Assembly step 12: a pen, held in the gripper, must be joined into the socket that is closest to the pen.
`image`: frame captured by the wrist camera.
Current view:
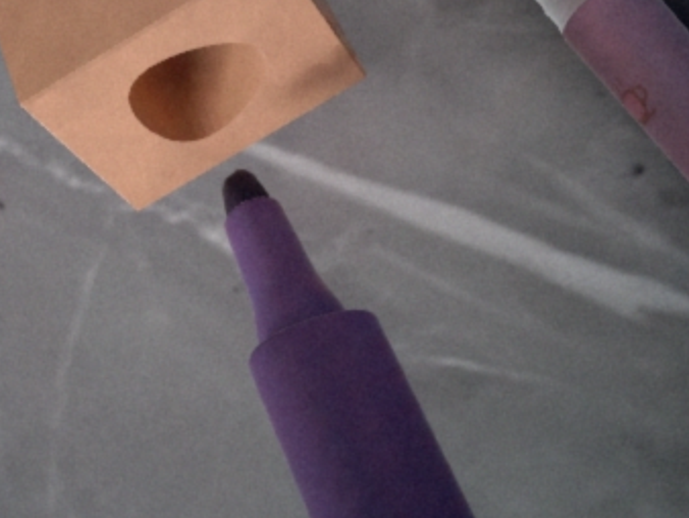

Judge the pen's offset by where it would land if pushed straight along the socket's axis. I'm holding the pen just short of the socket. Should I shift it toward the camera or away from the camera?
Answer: I should shift it toward the camera.
